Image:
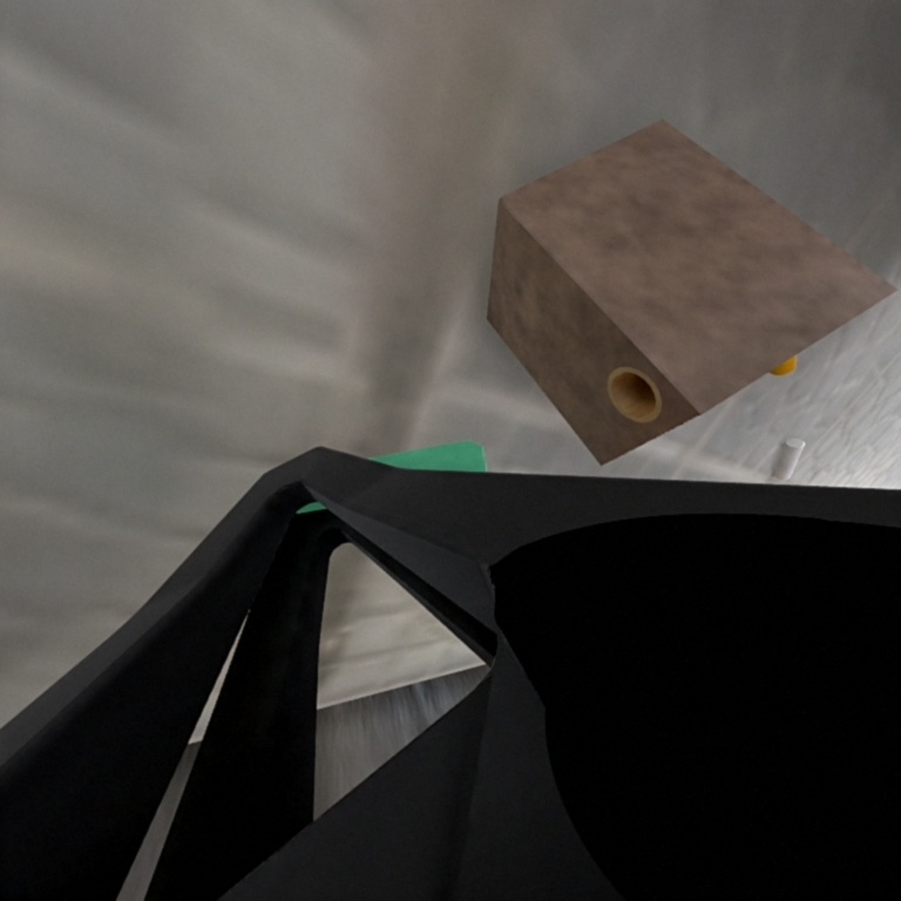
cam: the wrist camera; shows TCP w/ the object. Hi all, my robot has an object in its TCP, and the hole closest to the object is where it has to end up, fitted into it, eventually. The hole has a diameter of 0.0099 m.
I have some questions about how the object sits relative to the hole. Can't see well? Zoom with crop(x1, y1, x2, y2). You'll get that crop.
crop(380, 260, 730, 610)
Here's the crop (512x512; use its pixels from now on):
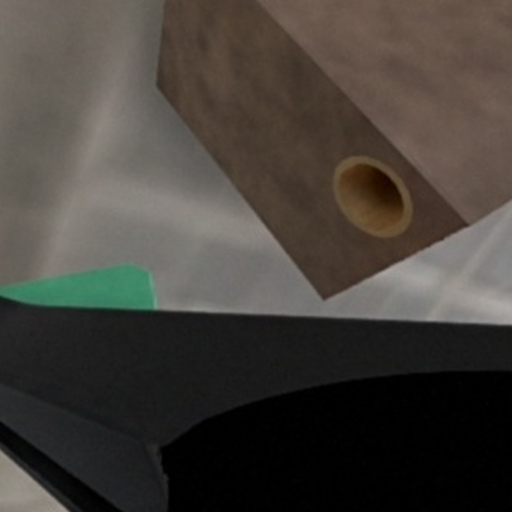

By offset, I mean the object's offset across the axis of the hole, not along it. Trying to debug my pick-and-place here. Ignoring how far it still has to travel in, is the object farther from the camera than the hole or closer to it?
Farther

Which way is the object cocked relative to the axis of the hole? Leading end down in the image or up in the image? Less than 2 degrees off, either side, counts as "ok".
down

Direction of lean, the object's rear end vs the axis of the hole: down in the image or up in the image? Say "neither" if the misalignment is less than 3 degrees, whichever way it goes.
up

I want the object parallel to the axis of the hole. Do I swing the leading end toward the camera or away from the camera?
away

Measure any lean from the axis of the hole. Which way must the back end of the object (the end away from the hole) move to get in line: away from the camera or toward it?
Toward it

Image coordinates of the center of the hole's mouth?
(369, 197)

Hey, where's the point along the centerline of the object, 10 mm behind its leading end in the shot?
(82, 302)

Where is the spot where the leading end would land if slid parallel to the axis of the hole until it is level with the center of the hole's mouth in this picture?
(333, 182)

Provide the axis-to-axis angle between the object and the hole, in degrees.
26 degrees
